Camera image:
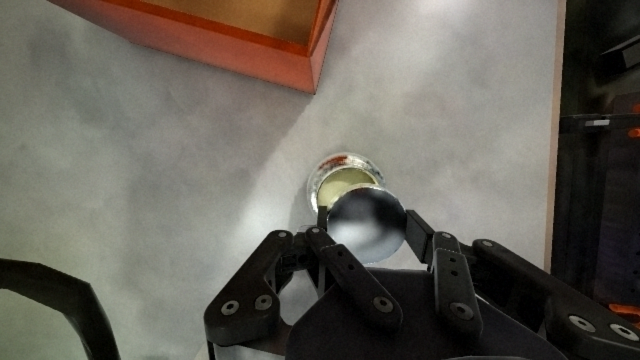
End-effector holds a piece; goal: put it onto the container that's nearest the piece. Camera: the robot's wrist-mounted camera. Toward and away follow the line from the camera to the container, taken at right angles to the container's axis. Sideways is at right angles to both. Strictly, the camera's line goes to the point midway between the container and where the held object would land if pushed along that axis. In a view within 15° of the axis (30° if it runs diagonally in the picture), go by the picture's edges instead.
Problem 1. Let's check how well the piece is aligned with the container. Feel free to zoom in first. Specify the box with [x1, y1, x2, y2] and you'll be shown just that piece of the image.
[290, 130, 440, 280]
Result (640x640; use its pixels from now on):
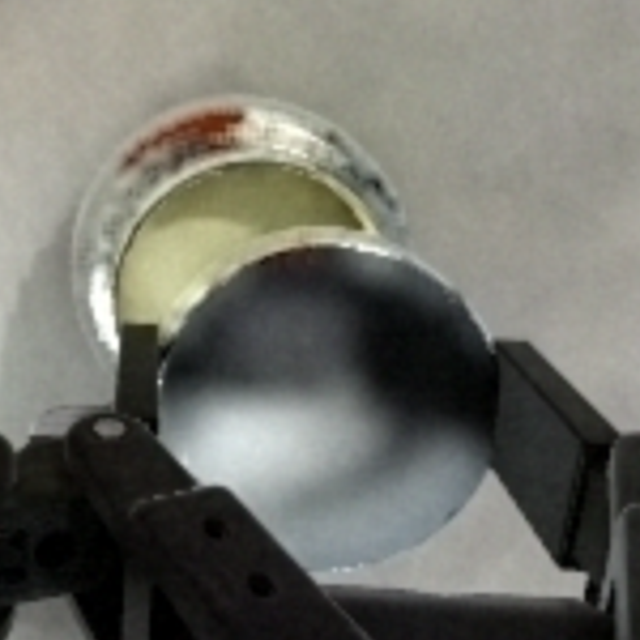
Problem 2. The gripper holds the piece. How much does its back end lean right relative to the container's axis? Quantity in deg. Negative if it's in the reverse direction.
-1
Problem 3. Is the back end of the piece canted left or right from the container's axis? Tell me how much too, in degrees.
1° left
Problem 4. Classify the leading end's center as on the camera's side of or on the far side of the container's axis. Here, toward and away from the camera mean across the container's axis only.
Far side
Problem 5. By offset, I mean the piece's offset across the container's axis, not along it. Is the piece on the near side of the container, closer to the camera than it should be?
No
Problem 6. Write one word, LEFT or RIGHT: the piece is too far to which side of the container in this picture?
RIGHT
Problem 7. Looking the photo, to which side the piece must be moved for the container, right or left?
Left
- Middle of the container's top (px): (256, 303)
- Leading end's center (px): (313, 386)
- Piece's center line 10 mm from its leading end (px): (323, 407)
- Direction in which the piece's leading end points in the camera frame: [0.03, -0.18, 0.98]
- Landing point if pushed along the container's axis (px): (302, 366)
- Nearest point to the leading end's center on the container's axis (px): (264, 319)
